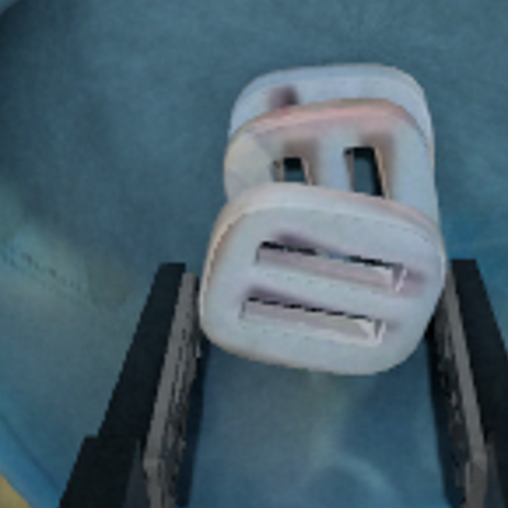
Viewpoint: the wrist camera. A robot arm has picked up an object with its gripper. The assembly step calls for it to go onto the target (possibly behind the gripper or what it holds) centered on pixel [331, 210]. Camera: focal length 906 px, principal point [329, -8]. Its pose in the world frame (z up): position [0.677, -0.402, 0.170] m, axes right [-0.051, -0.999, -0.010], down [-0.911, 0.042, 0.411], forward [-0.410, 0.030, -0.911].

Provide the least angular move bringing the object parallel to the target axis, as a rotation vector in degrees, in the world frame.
[0, 5, 0]
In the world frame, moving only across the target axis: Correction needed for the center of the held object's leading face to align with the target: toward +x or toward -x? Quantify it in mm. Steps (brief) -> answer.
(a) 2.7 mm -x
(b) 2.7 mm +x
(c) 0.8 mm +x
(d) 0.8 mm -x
Move to the right ≈ 1.9 mm, along [-0.07, -1.00, 0.00]
Move away from the viewer ≈ -2.8 mm, along [-1.00, 0.07, 0.00]
x: 1.9 × -0.07 + -2.8 × -1.0 = 2.7 mm
Answer: b
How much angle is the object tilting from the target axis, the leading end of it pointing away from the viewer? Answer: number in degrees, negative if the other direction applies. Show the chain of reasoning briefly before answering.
Leading end at [320, 269]
10 mm back along its center line: [319, 316]
If it were straight, that would be at [319, 311]
The difference has a component of 4.3 px away from the viewer
At about 4.67 px/mm, that's 4.3 / 4.67 = 0.9 mm
Its rear end leans asin(0.9 / 10) = 5° that way, so its leading end points toward the viewer
Answer: -5
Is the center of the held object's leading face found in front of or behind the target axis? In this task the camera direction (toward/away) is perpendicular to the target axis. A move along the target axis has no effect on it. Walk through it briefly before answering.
Leading end at [320, 269], target at [331, 210]
Gap along the axis ≈ 12.9 mm
Pushed straight on, it lands at [321, 222]
Its miss has a component of 12.2 px away from the viewer
Scale that way ≈ 4.35 px/mm
Offset = 12.2 / 4.35 = 2.8 mm
Answer: behind
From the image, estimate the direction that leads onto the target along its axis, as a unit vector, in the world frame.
[0.00, 0.00, -1.00]
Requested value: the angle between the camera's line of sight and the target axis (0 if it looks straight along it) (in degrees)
38°
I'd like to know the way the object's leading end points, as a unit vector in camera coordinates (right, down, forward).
[0.00, -0.49, 0.87]
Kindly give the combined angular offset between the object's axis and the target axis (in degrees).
5°
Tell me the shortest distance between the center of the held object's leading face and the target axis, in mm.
3.4 mm
